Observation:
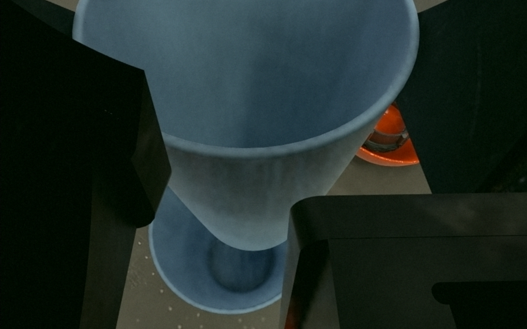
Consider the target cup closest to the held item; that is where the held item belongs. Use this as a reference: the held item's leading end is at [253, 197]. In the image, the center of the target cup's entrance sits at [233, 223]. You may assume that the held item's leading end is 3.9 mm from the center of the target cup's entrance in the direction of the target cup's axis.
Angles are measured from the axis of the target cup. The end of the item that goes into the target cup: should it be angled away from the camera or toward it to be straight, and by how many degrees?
Away from the camera, 4.8°
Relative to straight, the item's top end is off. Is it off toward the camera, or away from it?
away
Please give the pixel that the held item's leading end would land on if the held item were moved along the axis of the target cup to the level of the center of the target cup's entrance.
[253, 199]
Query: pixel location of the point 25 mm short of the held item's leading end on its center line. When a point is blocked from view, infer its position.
[252, 177]
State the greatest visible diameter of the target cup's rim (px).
161
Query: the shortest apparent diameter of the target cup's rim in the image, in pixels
154
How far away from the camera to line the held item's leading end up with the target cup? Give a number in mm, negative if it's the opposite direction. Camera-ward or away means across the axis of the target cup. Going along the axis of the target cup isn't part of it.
-11.2
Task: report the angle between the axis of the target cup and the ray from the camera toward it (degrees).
13.6
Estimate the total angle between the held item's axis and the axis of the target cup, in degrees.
4.8
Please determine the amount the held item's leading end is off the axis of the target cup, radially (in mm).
16.3
